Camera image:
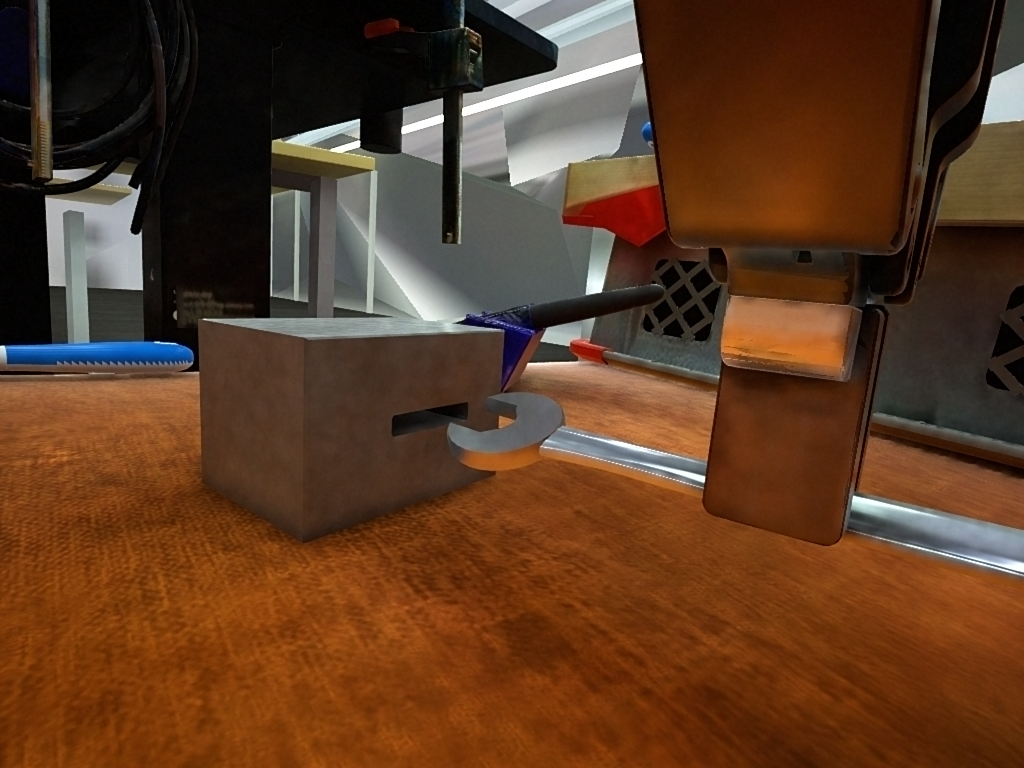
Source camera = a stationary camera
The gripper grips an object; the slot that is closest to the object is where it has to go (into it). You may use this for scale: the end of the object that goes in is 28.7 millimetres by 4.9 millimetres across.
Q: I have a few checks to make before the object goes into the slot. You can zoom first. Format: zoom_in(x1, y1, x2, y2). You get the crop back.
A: zoom_in(260, 280, 710, 730)
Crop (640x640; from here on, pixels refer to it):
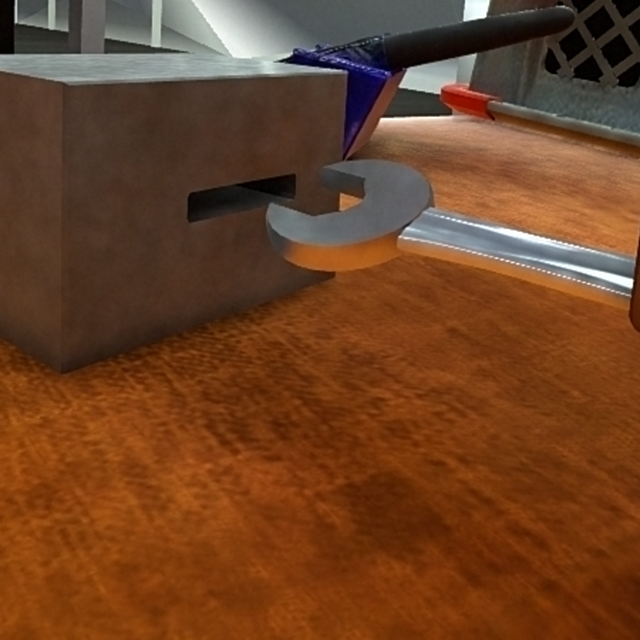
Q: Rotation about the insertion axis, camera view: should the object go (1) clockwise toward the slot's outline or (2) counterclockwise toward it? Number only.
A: 1
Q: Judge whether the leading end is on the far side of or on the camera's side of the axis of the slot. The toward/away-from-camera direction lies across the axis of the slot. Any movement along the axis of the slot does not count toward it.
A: camera's side
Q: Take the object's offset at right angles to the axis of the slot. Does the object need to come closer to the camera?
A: No.
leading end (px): (292, 196)
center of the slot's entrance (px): (245, 196)
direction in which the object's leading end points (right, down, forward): [-0.79, -0.16, 0.59]
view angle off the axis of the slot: 48 deg
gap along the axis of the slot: 13.9 mm
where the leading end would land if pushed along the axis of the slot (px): (236, 182)
